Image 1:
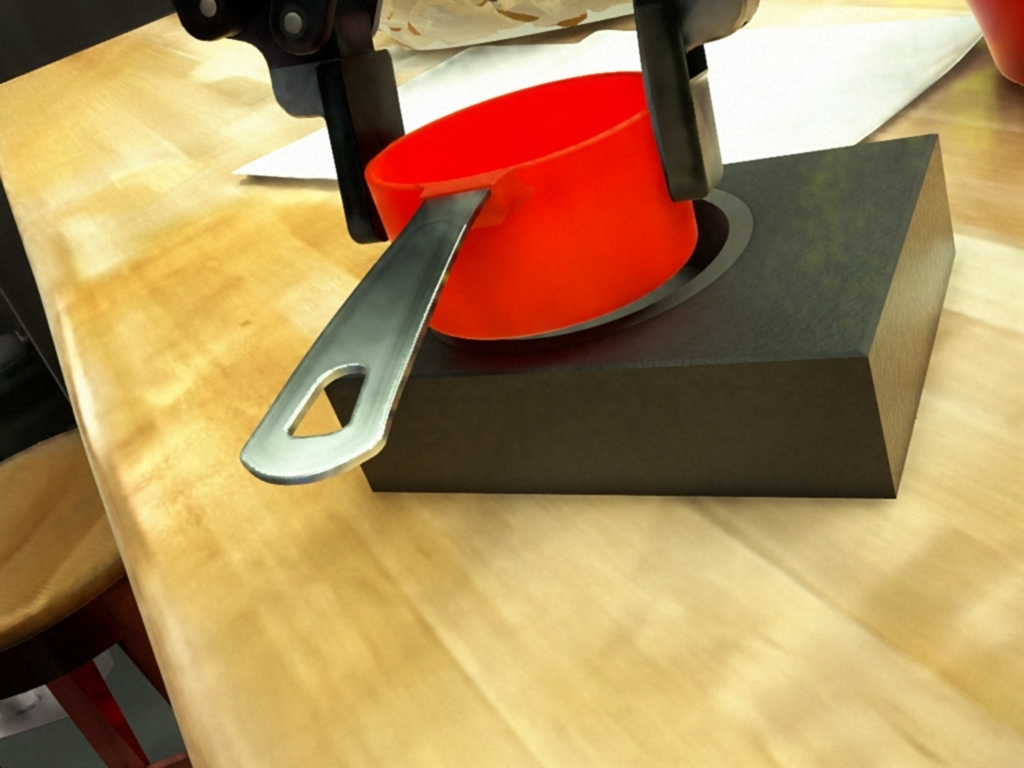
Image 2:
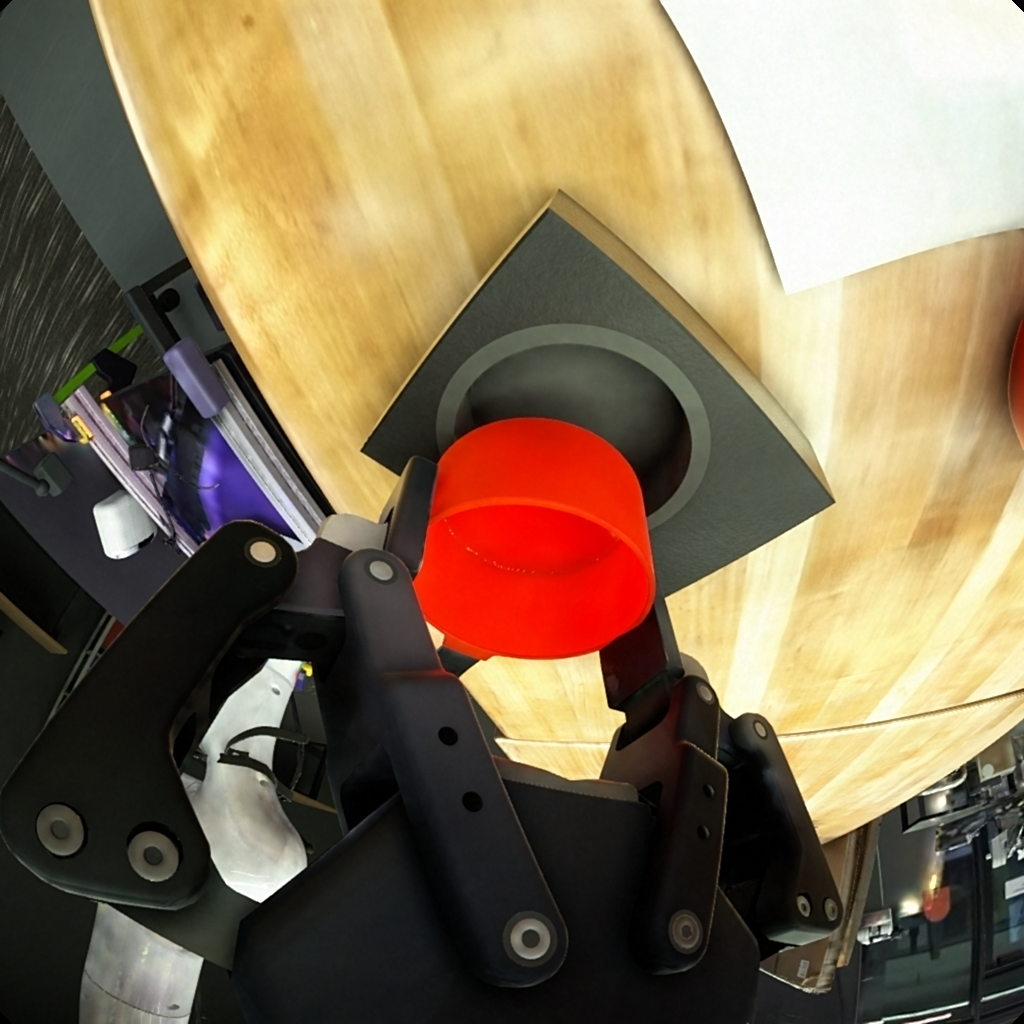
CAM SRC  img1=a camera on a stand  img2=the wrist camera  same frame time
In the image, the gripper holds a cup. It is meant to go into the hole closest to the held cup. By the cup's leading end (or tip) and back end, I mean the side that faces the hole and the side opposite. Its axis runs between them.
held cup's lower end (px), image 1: x=557, y=275
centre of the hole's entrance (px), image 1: x=584, y=261
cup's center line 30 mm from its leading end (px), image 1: x=517, y=138
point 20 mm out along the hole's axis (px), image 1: x=557, y=179
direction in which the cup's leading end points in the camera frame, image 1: [0.28, 0.86, 0.43]
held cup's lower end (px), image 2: x=535, y=503
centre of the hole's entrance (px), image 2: x=571, y=452
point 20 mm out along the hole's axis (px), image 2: x=565, y=503
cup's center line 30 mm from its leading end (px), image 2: x=525, y=586
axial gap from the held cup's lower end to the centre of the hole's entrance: 5.9 mm
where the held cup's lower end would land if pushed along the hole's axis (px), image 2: x=538, y=489
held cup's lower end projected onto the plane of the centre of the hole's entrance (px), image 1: x=565, y=299
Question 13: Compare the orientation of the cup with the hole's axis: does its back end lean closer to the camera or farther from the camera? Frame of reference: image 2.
closer
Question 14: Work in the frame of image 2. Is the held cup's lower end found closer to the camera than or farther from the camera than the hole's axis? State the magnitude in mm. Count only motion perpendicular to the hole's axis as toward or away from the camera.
farther, 15.6 mm
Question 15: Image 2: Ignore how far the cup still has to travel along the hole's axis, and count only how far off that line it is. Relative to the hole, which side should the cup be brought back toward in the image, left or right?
Right
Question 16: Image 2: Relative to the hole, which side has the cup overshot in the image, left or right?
Left
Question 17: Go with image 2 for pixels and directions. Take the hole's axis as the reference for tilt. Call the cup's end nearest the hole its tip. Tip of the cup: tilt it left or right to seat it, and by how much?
Right by 2.6°
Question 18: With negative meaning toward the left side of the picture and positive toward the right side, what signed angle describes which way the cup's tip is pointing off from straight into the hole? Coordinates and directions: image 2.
-2.6°
